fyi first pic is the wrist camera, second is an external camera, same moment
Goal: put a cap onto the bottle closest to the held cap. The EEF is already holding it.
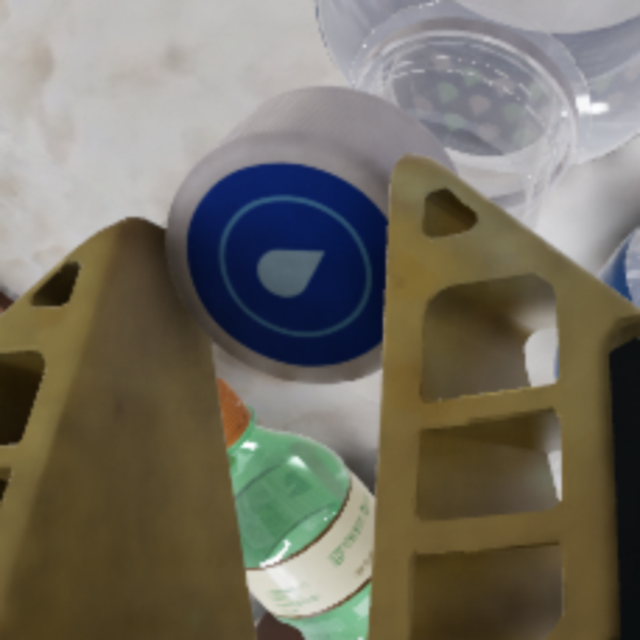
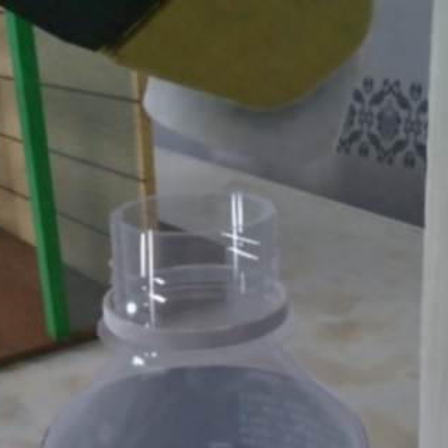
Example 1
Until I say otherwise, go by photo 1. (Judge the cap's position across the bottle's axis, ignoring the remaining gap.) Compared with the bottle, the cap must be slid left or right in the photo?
Right
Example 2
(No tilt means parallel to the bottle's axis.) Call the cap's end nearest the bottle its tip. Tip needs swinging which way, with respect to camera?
Toward the camera.
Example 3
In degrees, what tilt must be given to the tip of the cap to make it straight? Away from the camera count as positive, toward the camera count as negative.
-16°
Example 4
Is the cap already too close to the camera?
Yes
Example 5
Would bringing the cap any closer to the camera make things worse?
Yes
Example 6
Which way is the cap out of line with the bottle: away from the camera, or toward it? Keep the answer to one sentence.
It is out of line toward the camera.
